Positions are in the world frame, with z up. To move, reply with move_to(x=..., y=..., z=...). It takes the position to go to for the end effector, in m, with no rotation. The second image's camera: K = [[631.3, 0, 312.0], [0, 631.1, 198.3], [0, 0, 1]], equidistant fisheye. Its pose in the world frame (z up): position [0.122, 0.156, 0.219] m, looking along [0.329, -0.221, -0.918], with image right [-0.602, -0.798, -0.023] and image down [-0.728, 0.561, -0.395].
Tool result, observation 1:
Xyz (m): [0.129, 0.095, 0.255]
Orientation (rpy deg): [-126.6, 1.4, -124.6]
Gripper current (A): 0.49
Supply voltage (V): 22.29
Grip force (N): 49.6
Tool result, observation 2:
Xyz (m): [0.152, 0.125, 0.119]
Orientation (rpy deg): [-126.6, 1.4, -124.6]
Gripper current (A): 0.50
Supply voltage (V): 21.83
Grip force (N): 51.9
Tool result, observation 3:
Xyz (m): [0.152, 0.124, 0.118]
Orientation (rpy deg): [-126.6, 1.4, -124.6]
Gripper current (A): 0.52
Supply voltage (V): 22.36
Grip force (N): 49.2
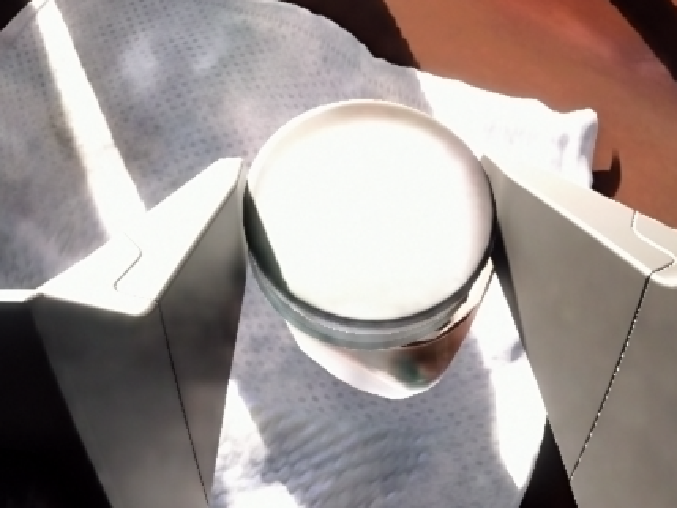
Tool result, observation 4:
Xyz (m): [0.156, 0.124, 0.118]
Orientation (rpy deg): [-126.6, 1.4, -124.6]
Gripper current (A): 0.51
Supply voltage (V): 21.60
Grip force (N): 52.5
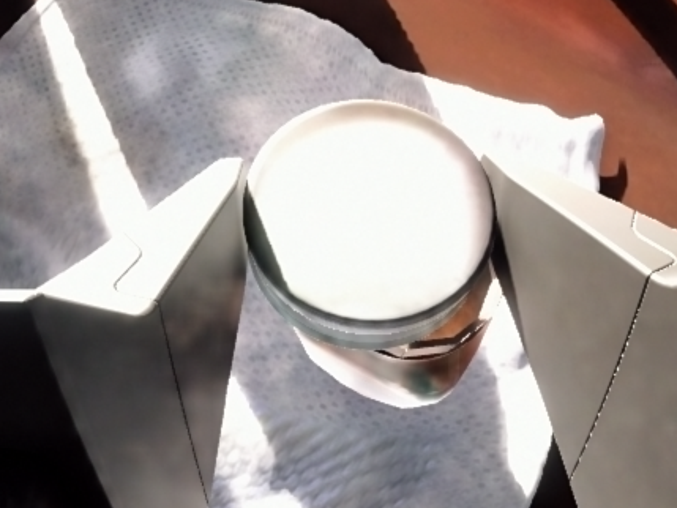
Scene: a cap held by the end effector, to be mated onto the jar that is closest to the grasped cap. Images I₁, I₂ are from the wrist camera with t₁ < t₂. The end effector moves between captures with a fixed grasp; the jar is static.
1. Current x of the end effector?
0.156
